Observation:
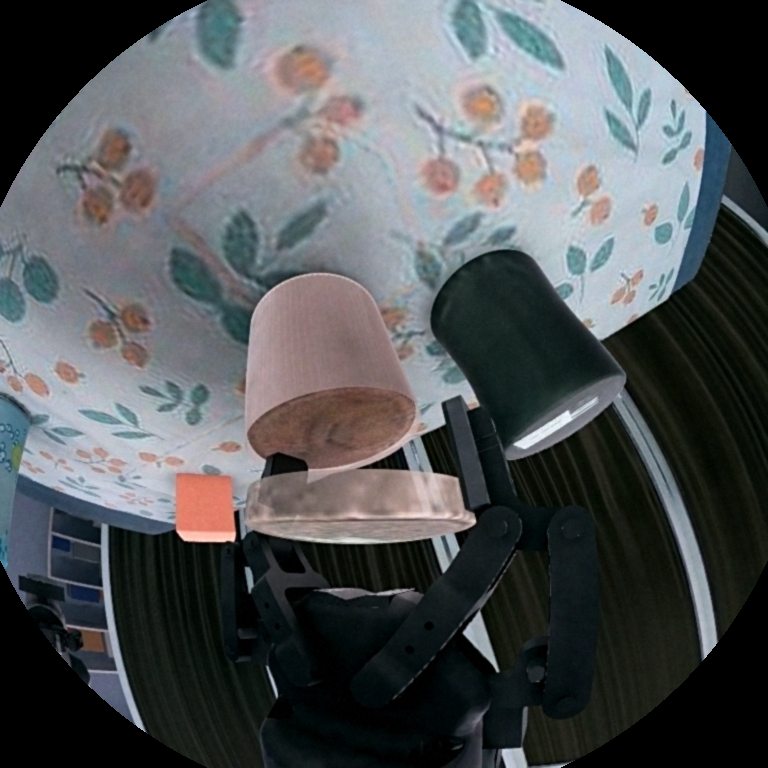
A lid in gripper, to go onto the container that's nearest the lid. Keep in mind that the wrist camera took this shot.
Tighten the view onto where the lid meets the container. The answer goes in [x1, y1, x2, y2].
[110, 240, 530, 660]
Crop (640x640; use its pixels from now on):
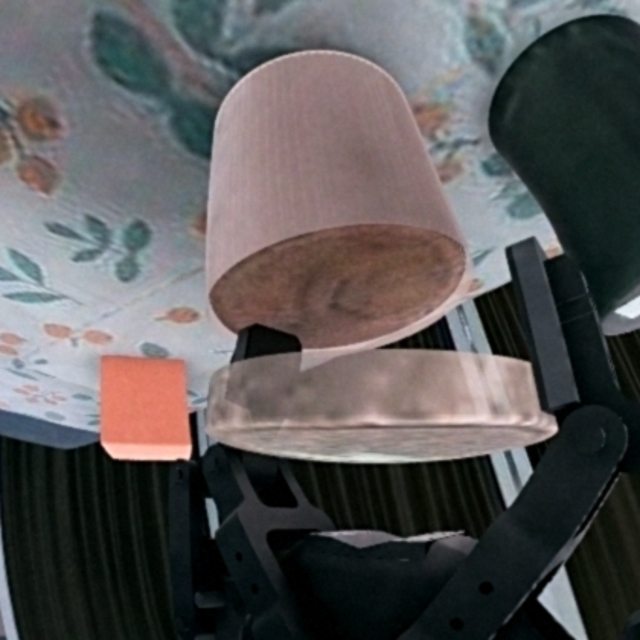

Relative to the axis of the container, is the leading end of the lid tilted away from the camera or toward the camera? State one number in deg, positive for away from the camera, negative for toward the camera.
-1

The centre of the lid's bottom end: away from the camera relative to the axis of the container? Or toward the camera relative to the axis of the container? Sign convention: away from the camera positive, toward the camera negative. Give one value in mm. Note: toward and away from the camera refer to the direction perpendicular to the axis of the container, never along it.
-7.6

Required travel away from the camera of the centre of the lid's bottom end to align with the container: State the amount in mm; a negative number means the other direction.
7.6

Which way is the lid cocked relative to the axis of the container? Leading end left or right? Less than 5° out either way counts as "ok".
Right

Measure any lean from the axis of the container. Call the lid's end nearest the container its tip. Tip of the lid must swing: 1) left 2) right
1

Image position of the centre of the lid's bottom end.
(381, 402)

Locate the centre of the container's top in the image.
(342, 300)

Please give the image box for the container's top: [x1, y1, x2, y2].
[212, 220, 465, 349]

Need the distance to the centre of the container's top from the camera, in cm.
12.8 cm

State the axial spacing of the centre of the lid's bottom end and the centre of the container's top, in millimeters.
33.4 mm

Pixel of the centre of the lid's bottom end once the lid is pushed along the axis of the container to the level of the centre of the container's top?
(354, 284)

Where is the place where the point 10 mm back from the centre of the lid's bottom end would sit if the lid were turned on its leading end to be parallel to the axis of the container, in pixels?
(391, 441)
